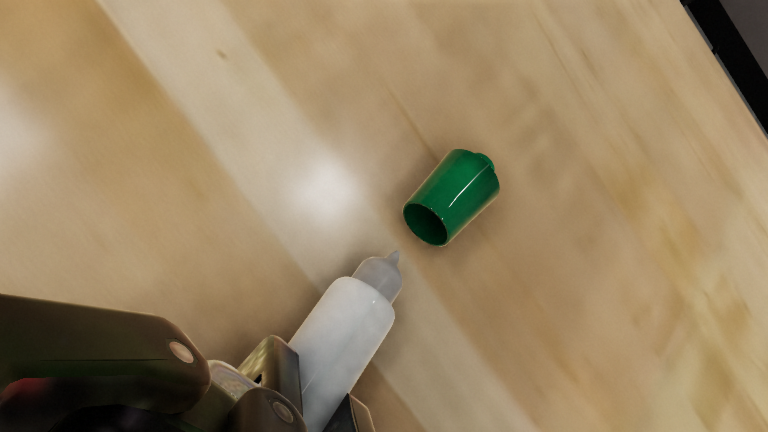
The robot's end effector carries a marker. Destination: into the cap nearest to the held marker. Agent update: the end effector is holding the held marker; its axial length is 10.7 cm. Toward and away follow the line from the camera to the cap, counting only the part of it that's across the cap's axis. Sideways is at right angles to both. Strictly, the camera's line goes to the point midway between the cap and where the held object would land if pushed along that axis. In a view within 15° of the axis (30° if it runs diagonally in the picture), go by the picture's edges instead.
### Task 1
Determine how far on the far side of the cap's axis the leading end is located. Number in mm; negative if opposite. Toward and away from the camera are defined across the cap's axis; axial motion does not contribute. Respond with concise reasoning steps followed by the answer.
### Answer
Leading end at (397, 251), cap at (425, 224)
Gap along the axis ≈ 10.5 mm
Pushed straight in, it lands at (422, 226)
Its miss has a component of 3.4 px farther from the camera
Scale that way ≈ 2.03 px/mm
Offset = 3.4 / 2.03 = 1.7 mm
=> 1.7
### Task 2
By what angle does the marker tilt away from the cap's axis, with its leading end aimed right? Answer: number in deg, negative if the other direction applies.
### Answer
-8
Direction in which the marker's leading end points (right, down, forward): [0.51, -0.71, 0.48]
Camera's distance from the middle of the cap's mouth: 16.4 cm
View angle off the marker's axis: 63°
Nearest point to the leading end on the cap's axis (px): (400, 250)
